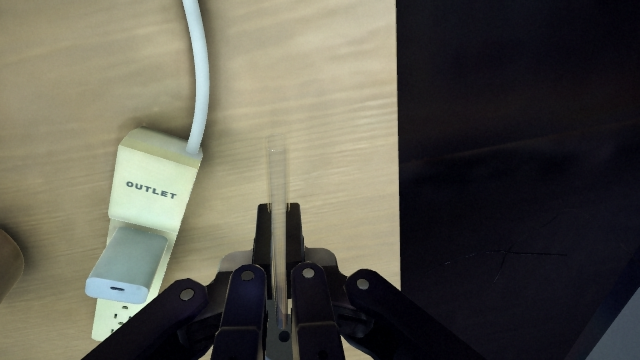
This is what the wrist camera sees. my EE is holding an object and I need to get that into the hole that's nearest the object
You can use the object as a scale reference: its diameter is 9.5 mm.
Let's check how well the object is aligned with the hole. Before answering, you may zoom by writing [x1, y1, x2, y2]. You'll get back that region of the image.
[240, 260, 340, 360]
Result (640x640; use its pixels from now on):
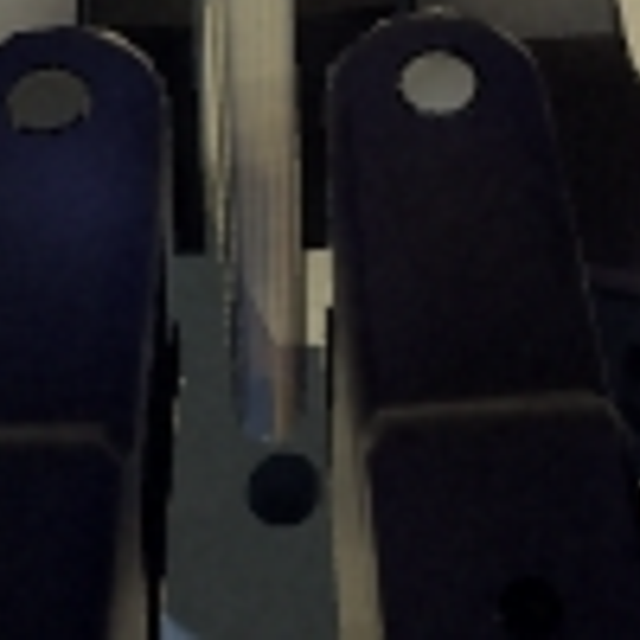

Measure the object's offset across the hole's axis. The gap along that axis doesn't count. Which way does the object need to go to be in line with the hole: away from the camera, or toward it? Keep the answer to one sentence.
It needs to go away from the camera.

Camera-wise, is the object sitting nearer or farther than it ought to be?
nearer
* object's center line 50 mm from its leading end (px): (266, 276)
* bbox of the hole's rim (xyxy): [246, 452, 322, 526]
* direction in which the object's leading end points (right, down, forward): [-0.08, 0.64, 0.76]

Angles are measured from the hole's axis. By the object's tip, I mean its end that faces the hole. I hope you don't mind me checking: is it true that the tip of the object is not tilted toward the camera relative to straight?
Yes

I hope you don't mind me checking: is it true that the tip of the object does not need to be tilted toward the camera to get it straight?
No
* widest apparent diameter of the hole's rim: 78 px
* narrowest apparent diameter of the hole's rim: 72 px
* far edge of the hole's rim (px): (283, 452)
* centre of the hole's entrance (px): (284, 489)
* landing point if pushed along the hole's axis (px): (273, 516)
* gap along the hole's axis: 0.0284 m
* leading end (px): (270, 406)
